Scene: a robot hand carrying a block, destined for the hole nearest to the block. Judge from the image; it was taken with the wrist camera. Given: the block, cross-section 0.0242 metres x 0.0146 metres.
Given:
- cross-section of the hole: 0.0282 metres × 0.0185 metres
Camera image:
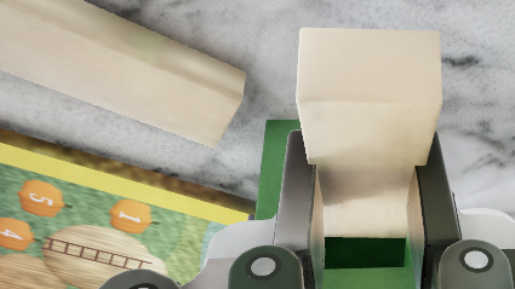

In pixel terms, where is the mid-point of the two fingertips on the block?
(365, 162)
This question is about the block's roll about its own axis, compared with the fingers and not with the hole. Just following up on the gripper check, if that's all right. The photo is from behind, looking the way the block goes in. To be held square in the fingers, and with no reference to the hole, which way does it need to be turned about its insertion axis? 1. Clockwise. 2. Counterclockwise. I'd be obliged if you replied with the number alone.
2
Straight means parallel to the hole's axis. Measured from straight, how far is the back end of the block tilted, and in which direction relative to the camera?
19°, toward the camera
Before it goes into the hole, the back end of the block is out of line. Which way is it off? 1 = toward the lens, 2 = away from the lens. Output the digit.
1
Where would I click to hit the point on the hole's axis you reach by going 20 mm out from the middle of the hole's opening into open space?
(362, 199)
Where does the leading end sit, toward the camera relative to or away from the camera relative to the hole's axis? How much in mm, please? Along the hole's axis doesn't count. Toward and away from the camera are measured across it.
3 mm away
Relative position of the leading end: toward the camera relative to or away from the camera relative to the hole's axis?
Away
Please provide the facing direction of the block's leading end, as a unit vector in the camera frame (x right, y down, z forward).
[-0.04, 0.33, 0.94]
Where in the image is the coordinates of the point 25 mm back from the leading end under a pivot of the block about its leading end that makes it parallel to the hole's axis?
(363, 153)
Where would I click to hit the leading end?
(364, 213)
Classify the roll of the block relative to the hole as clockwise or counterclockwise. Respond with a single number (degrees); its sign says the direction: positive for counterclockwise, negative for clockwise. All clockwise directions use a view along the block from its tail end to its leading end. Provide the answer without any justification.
-2
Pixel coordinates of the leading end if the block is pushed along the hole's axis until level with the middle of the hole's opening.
(365, 233)
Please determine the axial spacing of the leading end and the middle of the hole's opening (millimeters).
9
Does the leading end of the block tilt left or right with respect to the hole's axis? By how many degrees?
1 degree left
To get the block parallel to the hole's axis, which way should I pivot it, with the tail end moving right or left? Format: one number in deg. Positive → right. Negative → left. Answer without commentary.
-1
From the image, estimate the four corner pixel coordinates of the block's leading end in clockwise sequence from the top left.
(323, 189), (406, 191), (406, 238), (322, 237)
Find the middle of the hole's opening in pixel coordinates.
(363, 242)
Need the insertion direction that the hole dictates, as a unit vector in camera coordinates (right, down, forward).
[-0.01, 0.62, 0.79]
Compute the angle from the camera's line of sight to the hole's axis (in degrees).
36
